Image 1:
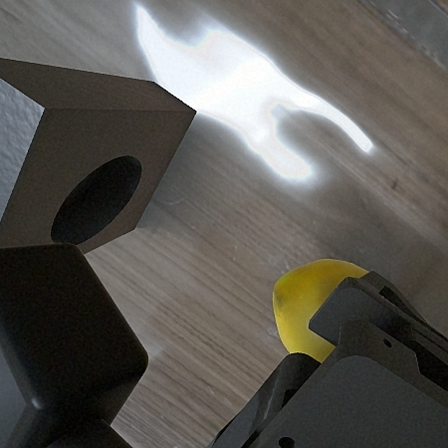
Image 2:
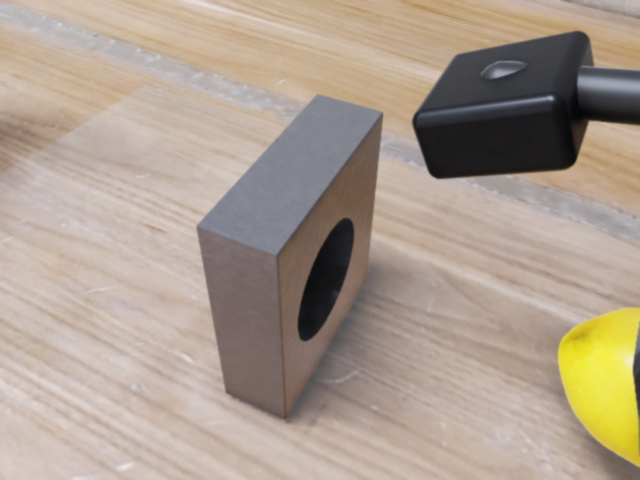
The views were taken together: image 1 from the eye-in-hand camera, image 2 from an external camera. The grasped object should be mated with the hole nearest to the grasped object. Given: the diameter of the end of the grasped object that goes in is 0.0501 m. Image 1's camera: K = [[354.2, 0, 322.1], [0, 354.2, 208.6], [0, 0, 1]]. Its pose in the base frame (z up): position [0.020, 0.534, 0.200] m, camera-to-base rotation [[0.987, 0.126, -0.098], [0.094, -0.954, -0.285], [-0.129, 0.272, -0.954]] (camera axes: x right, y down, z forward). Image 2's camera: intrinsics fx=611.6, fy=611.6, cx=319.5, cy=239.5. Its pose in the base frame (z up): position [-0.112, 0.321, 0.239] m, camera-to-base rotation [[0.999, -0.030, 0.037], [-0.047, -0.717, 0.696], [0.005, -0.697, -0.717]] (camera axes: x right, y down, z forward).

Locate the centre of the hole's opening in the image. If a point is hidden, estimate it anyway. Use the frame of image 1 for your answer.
x=101, y=201
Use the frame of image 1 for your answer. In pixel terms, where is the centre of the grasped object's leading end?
x=275, y=283
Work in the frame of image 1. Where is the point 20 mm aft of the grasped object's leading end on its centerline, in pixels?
x=310, y=302
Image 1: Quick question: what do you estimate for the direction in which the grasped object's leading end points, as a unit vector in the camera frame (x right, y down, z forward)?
[-0.83, -0.51, -0.23]
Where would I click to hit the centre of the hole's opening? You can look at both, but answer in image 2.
x=327, y=279
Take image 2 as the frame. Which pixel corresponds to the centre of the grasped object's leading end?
x=561, y=340
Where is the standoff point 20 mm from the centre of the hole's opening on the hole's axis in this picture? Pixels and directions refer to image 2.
x=374, y=297
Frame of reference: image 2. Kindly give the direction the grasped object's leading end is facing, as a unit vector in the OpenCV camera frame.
[-0.88, -0.45, 0.17]
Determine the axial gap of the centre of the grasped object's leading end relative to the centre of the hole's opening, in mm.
90 mm
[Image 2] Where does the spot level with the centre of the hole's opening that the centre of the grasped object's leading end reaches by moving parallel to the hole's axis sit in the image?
x=341, y=262
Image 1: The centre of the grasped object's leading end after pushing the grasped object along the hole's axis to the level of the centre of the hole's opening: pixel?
x=116, y=177
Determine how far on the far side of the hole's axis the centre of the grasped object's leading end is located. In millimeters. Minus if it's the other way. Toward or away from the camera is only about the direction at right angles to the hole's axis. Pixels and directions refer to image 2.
11
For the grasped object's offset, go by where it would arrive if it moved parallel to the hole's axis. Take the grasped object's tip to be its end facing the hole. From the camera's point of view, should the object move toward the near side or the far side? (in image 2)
Toward the near side.
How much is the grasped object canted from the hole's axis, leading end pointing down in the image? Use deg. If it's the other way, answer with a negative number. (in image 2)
-7
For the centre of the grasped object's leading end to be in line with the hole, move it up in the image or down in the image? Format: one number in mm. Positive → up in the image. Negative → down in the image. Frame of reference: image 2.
-9
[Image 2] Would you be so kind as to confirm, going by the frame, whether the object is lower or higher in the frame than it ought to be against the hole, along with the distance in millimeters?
Higher, 9 mm
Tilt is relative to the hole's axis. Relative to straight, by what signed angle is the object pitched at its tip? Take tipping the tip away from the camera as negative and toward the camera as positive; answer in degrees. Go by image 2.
+8°
